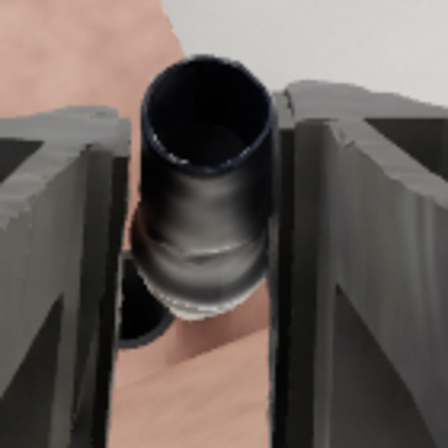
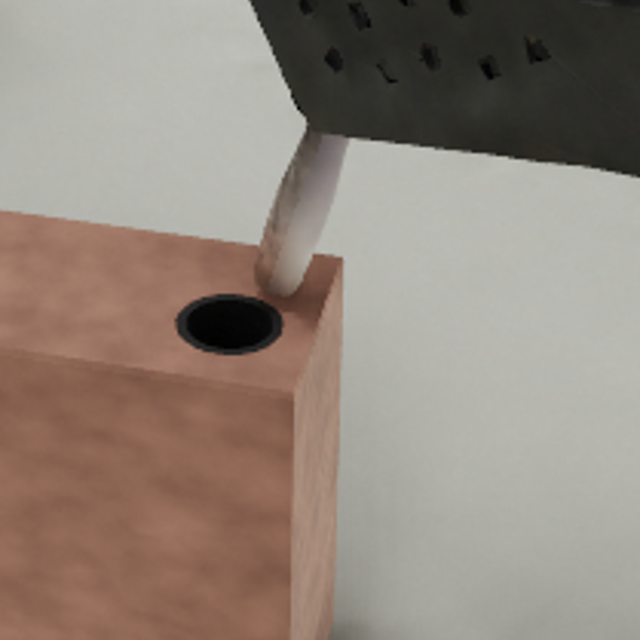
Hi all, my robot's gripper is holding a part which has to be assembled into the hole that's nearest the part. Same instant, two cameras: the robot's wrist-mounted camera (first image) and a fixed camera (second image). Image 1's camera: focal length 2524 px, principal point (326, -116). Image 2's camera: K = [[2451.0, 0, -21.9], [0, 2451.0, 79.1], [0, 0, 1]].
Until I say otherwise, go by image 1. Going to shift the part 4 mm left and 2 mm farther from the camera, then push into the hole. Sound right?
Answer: Not yet. Tilt the part's tail end 4° left and 13° farther from the camera, pivoting on its leading end. Then make that move, and push it straight in.
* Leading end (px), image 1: (191, 299)
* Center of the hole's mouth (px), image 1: (126, 299)
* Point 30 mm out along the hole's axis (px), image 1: (54, 83)
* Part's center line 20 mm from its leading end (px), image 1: (193, 219)
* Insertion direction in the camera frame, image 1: [0.08, 0.57, 0.82]
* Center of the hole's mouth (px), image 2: (229, 324)
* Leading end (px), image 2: (273, 287)
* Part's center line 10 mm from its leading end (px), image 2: (308, 174)
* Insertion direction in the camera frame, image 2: [0.05, 0.87, 0.49]
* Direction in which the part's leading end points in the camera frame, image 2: [-0.19, 0.84, 0.50]
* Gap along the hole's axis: 1 mm
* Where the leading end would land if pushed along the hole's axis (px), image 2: (273, 296)
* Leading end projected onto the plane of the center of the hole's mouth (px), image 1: (192, 304)

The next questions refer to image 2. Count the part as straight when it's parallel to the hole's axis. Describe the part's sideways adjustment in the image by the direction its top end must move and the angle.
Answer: Left, 14°
